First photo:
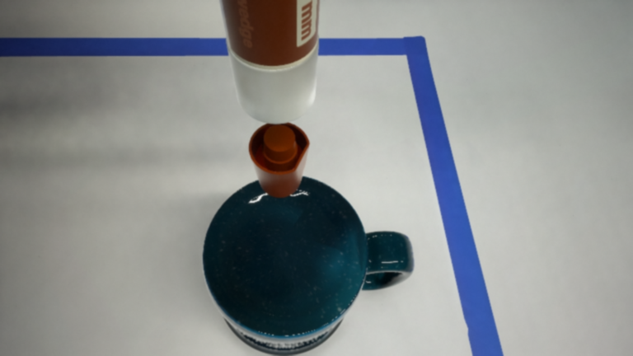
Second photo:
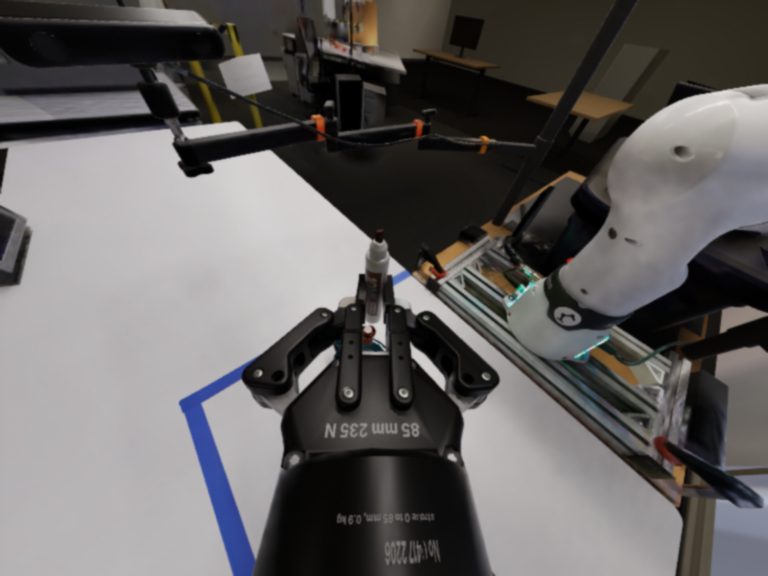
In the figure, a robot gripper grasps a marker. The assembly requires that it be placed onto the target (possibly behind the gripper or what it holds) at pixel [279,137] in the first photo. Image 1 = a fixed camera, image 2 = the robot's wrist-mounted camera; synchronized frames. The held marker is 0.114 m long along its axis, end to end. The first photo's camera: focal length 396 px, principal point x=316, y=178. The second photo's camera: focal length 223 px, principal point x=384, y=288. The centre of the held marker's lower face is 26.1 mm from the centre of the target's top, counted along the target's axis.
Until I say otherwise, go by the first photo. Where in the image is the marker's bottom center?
x=276, y=93
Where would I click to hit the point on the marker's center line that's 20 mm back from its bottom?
x=271, y=20
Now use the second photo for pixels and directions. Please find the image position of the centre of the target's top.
x=368, y=329
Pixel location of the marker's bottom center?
x=372, y=316
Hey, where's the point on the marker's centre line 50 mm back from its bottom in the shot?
x=375, y=288
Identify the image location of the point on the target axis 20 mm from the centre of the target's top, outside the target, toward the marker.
x=368, y=320
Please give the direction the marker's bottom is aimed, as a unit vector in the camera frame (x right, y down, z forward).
[-0.08, 0.57, 0.82]
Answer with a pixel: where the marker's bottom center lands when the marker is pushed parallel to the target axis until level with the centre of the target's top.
x=371, y=328
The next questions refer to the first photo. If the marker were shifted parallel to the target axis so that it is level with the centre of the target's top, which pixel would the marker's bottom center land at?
x=277, y=149
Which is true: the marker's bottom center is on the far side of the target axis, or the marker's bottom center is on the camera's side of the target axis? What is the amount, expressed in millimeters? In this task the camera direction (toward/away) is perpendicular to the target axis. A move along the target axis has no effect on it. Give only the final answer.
Camera's side, 4 mm
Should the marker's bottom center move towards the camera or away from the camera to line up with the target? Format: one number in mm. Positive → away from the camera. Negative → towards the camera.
+4
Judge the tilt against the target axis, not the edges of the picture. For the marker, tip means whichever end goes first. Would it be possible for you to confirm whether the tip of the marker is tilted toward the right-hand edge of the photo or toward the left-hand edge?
It is tilted toward the right-hand edge.
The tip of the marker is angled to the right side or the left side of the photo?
It is angled to the right side.
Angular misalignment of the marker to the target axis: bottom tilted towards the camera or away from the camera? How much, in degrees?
Towards, 3 degrees
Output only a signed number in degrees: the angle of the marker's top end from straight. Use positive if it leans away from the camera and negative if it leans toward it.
3
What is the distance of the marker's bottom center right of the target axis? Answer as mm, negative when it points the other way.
-1
